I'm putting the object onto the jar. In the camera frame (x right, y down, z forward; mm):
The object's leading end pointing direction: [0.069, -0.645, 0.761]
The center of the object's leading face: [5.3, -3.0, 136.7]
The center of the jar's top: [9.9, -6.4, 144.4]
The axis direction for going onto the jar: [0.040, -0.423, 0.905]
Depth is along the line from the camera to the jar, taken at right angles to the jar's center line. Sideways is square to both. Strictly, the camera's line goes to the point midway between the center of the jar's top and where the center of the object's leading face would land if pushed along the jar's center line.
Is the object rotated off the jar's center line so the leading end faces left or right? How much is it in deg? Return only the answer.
2 degrees right
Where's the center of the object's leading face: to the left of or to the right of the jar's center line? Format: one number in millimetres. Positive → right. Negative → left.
-4
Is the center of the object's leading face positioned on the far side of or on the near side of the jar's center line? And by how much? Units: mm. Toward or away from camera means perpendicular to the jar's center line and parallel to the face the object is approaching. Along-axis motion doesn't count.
0 mm
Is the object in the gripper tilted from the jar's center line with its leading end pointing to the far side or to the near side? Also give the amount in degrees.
15 degrees to the near side
